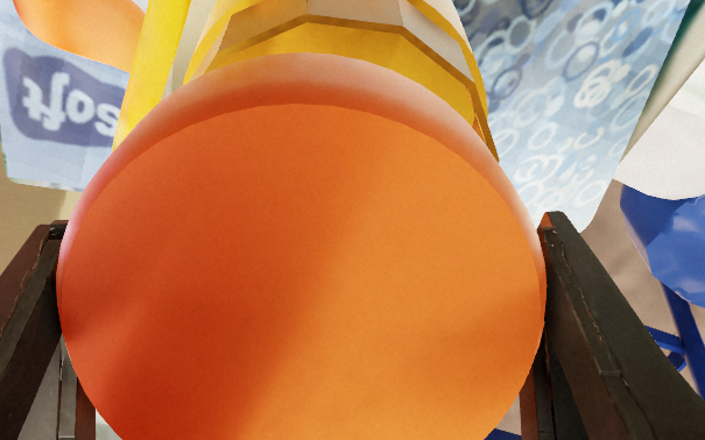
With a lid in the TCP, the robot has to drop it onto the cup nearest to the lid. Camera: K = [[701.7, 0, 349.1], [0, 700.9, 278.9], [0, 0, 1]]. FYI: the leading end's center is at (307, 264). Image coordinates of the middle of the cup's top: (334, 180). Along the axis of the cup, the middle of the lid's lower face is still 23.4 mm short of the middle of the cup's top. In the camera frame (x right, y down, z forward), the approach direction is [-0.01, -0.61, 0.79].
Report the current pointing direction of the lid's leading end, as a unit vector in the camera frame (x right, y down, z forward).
[-0.04, -0.47, 0.88]
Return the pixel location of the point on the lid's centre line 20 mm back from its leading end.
(305, 326)
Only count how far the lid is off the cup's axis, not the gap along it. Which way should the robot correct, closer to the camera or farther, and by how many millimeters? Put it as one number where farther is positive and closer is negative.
-3.2 mm
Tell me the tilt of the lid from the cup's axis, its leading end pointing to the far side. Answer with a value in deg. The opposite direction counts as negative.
10
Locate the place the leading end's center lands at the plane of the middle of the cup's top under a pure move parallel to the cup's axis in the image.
(311, 193)
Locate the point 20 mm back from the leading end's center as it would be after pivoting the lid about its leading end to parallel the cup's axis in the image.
(303, 345)
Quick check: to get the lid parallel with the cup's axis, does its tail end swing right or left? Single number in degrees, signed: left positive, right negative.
1
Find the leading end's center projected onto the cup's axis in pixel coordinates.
(333, 250)
